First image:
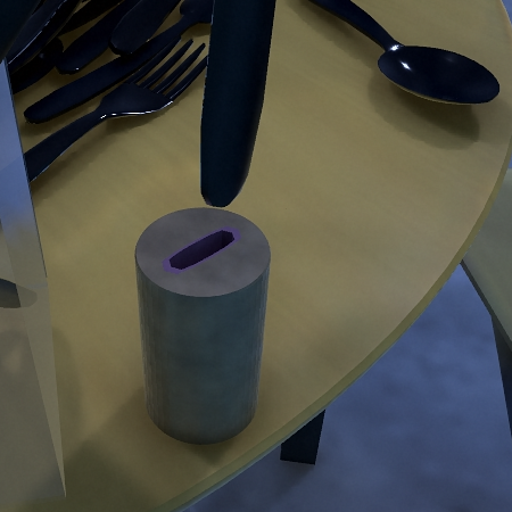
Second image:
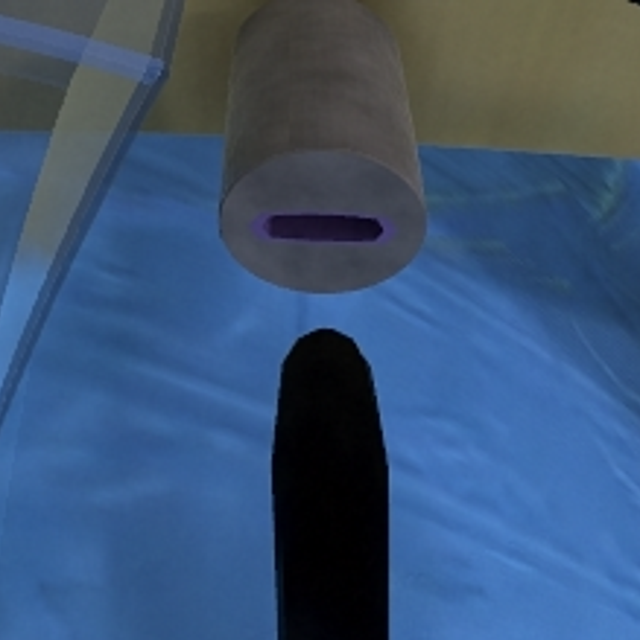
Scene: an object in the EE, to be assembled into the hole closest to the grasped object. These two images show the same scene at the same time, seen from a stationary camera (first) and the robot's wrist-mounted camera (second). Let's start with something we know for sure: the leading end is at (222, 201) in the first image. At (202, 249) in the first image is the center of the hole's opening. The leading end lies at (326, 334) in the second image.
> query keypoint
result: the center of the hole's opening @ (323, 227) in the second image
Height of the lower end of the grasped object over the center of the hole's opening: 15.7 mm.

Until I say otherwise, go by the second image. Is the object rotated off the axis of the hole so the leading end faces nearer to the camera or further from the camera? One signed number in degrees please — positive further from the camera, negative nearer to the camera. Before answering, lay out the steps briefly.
Leading end at (326, 334)
30 mm back along its center line: (326, 538)
If it were straight, that would be at (329, 530)
The difference has a component of 8.9 px further from the camera
At about 4.05 px/mm, that's 8.9 / 4.05 = 2.2 mm
Its tail end leans asin(2.2 / 30) = 4° that way, so its leading end points nearer to the camera
=> -4

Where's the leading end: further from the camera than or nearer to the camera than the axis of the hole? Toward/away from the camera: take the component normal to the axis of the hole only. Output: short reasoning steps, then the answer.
The second image: leading end at (326, 334), hole at (323, 227)
The first image: leading end at (222, 201), hole at (202, 249)
Let g be the gap along the axis, d the offset away from the second image's camera, and s the offset to the right in the second image
s ≈ 0.0 mm
In the second image it looks 14.4 mm out along the axis: 0.66 g + 0.75 d = 14.4
In the first image it looks 9.0 mm out along the axis: 0.74 g - 0.49 d + 0.46 s = 9.0
Solving: g = 15.7 mm, d = 5.4 mm
=> further

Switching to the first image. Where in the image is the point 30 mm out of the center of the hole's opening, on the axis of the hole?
(203, 125)

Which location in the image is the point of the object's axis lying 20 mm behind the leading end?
(230, 114)

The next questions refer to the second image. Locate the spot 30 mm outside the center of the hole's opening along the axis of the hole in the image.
(327, 393)

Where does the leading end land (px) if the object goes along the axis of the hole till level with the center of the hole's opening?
(324, 255)

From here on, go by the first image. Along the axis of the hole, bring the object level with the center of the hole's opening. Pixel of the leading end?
(220, 262)

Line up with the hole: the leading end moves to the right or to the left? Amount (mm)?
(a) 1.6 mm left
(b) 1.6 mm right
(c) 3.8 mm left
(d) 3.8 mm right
c

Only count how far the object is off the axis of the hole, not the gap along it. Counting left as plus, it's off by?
-3.8 mm
